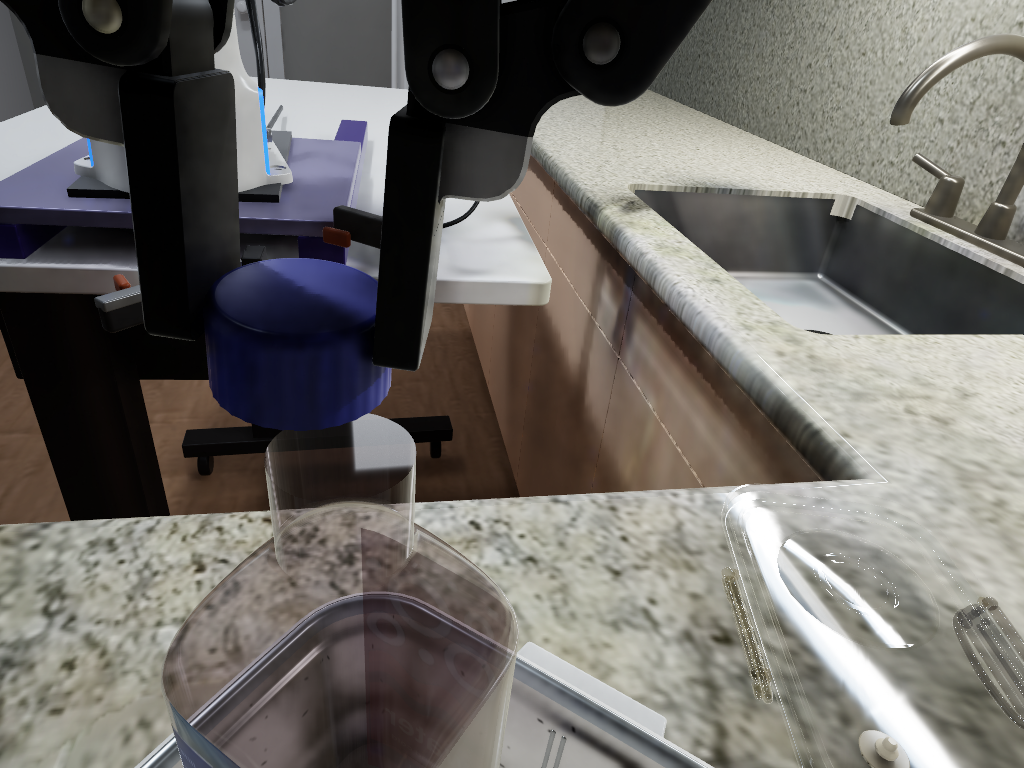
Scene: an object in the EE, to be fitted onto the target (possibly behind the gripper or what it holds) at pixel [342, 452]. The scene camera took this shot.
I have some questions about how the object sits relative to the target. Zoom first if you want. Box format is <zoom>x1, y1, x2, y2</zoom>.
<zoom>80, 190, 470, 580</zoom>
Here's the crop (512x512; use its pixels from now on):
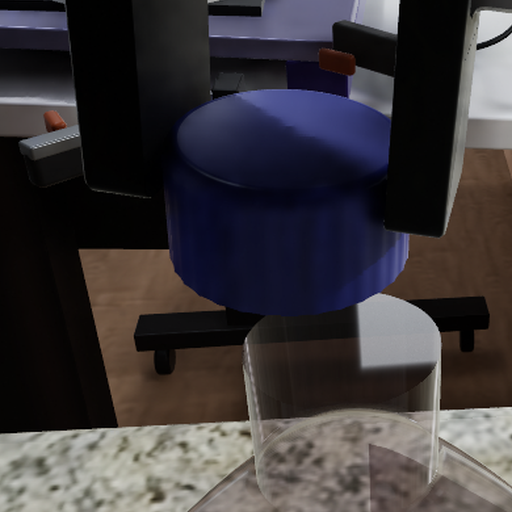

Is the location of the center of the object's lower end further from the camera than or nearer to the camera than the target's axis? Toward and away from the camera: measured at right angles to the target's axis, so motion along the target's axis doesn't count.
further

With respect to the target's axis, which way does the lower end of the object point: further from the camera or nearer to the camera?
further

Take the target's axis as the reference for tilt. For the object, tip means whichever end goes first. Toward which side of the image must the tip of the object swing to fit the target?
Right

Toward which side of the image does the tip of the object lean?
Left
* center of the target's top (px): (344, 345)
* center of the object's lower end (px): (293, 244)
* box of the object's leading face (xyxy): [170, 186, 408, 315]
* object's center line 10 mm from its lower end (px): (292, 181)
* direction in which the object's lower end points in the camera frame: [-0.15, 0.82, 0.56]
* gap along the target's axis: 8.6 mm
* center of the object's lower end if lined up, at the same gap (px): (342, 291)
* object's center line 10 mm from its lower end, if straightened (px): (288, 179)
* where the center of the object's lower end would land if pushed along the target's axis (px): (297, 297)
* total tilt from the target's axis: 4.5°
